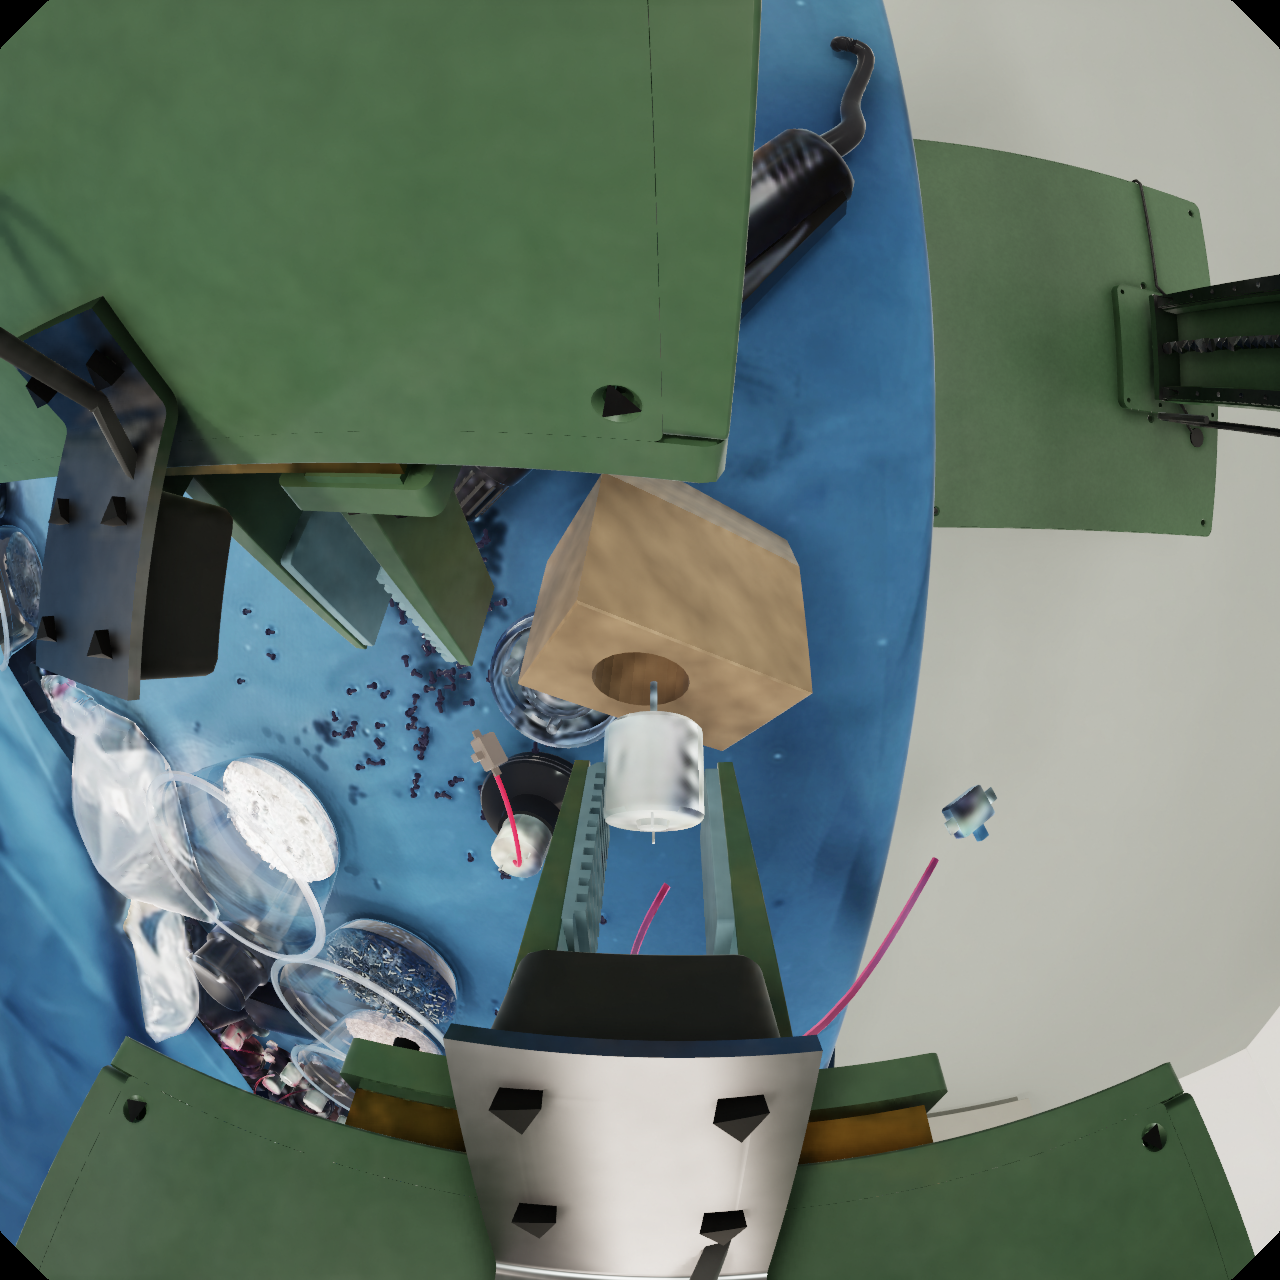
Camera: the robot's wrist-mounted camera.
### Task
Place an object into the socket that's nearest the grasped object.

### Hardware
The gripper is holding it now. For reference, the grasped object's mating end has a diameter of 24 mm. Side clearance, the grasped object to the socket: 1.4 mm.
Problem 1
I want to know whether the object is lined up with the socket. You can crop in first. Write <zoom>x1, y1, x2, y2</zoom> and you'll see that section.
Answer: <zoom>410, 500, 910, 1000</zoom>
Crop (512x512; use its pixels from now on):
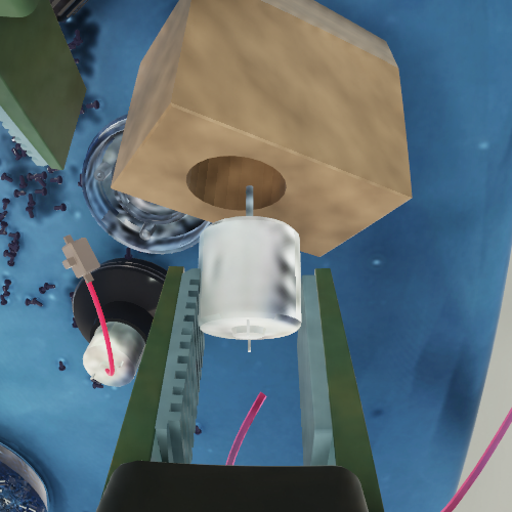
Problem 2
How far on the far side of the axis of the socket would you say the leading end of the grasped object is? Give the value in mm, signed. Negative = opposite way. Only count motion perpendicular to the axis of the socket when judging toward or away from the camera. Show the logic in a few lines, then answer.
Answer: Leading end at (249, 187), socket at (235, 185)
Gap along the axis ≈ 5.5 mm
Pushed straight in, it lands at (251, 169)
Its miss has a component of 17.3 px toward the camera
Scale that way ≈ 2.11 px/mm
Offset = 17.3 / 2.11 = 8.2 mm
Answer: -8.2
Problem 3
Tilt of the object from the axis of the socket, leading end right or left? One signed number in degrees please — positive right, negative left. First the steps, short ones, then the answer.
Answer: Leading end at (249, 187)
50 mm back along its center line: (248, 390)
If it were straight, that would be at (232, 385)
The difference has a component of 16.4 px right
At about 4.66 px/mm, that's 16.4 / 4.66 = 3.5 mm
Its tail end leans asin(3.5 / 50) = 4° that way, so its leading end points left
Answer: -4
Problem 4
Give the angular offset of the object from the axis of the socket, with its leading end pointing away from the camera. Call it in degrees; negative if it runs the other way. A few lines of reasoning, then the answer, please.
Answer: If it were straight, the object would be seen about 58° from end-on
It's seen about 64° from end-on
Its tail end leans 64 - 58 = 6° away from the camera, so its leading end points toward the camera
Answer: -6
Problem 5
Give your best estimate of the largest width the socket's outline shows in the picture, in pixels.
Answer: 101
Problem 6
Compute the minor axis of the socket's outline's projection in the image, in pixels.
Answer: 54
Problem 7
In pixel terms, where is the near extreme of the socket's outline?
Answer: (238, 156)
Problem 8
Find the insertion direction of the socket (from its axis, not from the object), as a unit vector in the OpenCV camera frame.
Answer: [0.08, -0.80, 0.59]
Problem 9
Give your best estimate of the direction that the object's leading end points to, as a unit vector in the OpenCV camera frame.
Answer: [0.02, -0.86, 0.51]
